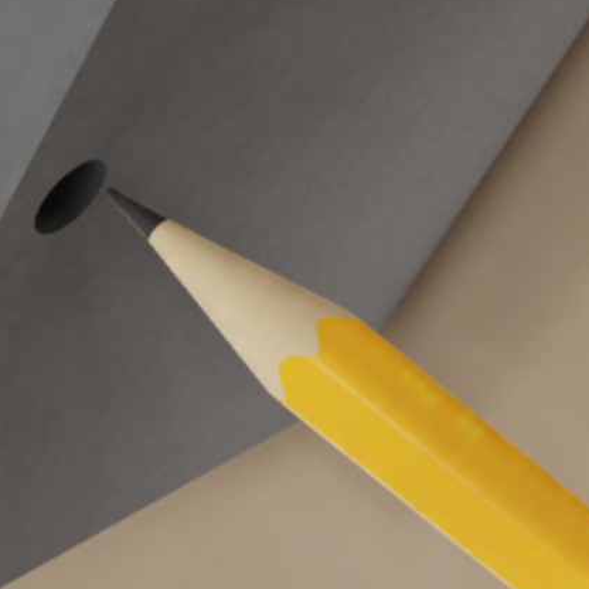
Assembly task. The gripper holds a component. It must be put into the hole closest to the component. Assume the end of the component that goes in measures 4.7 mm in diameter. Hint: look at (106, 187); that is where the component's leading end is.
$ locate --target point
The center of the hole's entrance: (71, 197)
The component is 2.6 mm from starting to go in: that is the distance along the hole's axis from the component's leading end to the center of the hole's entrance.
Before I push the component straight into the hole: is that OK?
Not yet. Shift the component 0.0018 m toward the bottom of the picture and 0.0039 m further from the camera. Then guide it straight in.
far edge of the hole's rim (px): (85, 208)
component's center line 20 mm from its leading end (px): (370, 402)
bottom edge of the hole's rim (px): (38, 232)
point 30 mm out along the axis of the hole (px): (449, 509)
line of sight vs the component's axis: 71°
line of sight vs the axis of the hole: 69°
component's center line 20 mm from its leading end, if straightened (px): (366, 403)
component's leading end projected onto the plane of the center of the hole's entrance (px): (71, 159)
